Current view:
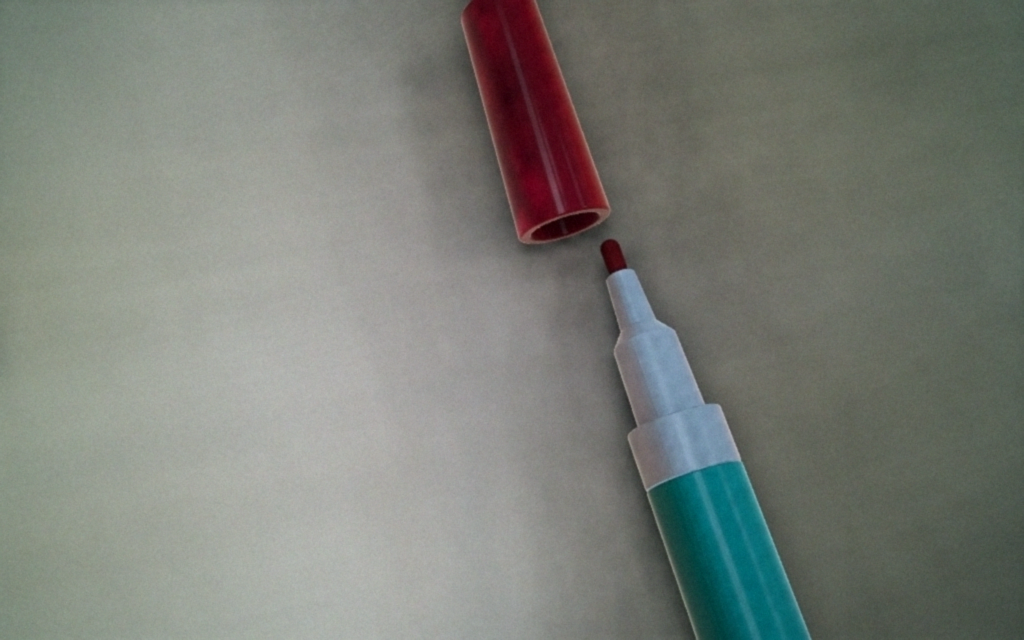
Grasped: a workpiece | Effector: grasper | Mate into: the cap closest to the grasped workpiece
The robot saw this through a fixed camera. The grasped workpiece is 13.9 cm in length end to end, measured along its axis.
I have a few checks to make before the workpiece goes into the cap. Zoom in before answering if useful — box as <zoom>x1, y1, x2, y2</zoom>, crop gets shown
<zoom>480, 130, 760, 410</zoom>
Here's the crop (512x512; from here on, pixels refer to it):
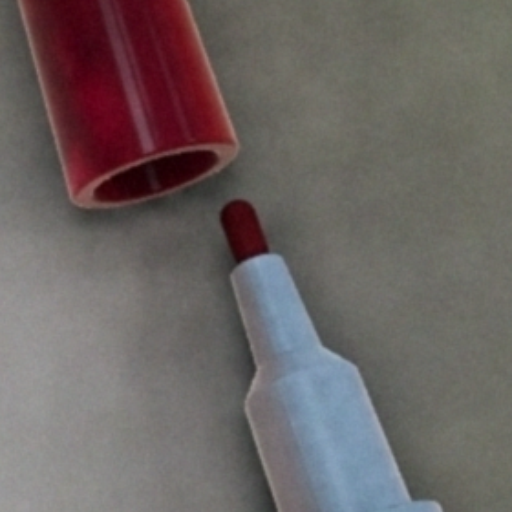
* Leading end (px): (232, 202)
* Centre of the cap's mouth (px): (155, 176)
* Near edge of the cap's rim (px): (149, 161)
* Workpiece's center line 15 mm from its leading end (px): (283, 340)
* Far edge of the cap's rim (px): (161, 191)
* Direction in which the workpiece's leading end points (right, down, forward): [-0.28, -0.90, 0.34]
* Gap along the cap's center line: 4 mm
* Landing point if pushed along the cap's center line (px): (221, 166)

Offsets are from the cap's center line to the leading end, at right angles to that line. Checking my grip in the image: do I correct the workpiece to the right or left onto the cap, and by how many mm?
Left, 6 mm

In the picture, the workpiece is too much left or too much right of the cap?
Too much right

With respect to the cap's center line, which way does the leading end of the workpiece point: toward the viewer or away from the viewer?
Away

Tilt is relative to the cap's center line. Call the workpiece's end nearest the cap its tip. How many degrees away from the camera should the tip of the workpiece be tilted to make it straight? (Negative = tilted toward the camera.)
-11°

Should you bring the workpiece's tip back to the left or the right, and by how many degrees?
The right, 2°

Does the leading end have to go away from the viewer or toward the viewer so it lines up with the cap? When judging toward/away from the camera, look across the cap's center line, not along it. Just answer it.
Toward
